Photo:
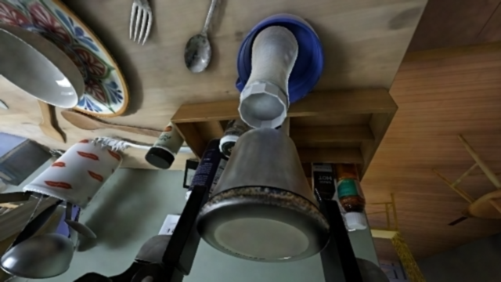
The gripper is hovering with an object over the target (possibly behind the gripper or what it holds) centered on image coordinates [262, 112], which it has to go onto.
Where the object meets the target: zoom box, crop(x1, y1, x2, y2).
crop(120, 40, 360, 280)
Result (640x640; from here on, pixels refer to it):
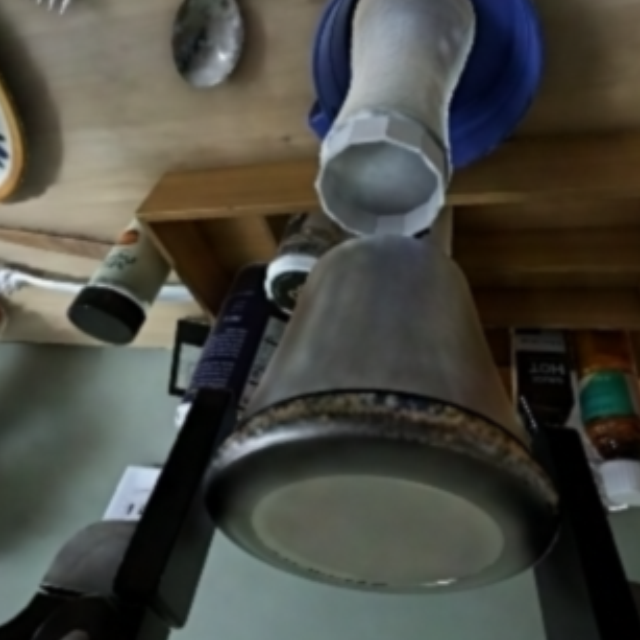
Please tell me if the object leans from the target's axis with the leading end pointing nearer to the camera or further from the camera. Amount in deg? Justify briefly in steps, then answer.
If it were straight, the object would be seen about 52° from end-on
It's seen about 42° from end-on
Its tail end leans 52 - 42 = 10° nearer to the camera, so its leading end points further from the camera
Final answer: further, 10°
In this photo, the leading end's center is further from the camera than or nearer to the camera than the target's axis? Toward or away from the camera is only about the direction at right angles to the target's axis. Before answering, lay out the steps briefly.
Leading end at (385, 302), target at (378, 194)
Gap along the axis ≈ 39.7 mm
Pushed straight on, it lands at (399, 213)
Its miss has a component of 15.5 px further from the camera
Scale that way ≈ 2.26 px/mm
Offset = 15.5 / 2.26 = 6.9 mm
Final answer: further
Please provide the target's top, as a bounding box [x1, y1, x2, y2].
[315, 135, 444, 240]
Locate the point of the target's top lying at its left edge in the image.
(315, 183)
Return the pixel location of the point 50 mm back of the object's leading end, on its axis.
(377, 468)
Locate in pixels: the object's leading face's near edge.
(398, 234)
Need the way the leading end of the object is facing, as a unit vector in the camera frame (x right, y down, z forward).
[0.10, -0.61, 0.79]
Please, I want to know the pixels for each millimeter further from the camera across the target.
2.3
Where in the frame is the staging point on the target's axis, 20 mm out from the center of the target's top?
(370, 234)
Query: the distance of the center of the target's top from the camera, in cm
15.4 cm
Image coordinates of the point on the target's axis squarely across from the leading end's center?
(360, 283)
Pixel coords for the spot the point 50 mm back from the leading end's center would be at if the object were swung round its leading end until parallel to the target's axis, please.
(358, 483)
